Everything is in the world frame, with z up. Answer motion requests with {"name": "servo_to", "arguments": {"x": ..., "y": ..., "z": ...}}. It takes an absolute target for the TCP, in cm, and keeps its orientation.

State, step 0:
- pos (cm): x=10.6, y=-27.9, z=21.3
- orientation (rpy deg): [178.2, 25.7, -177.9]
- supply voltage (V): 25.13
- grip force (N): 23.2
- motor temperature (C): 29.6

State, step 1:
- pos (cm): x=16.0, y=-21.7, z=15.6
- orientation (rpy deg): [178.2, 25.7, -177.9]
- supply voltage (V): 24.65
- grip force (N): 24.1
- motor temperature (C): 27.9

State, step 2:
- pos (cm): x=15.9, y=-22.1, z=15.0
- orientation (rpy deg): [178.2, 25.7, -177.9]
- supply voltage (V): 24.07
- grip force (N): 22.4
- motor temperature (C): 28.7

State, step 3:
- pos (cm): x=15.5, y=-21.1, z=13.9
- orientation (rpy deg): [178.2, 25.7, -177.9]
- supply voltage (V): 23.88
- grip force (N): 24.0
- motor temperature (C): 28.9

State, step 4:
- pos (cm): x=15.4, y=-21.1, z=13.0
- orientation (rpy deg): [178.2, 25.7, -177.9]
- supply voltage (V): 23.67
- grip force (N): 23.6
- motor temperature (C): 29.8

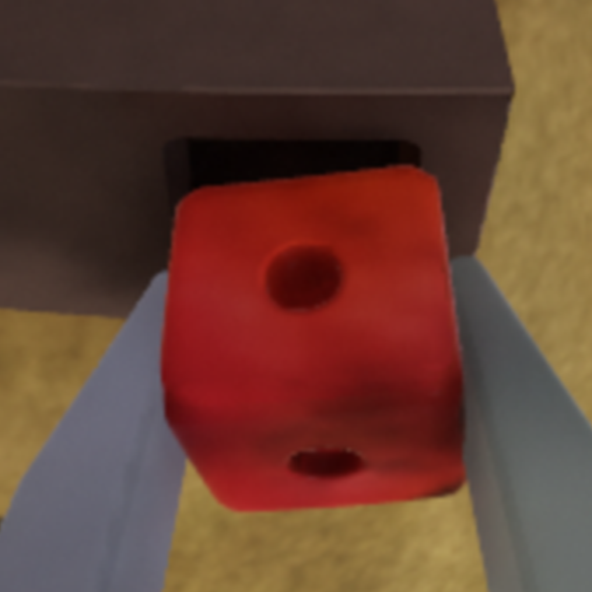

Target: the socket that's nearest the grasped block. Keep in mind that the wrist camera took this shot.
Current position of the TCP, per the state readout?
x=15.4, y=-21.1, z=13.0

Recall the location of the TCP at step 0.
x=10.6, y=-27.9, z=21.3

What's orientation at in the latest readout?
[178.2, 25.7, -177.9]

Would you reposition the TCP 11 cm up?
{"name": "servo_to", "arguments": {"x": 15.4, "y": -21.1, "z": 24.0}}
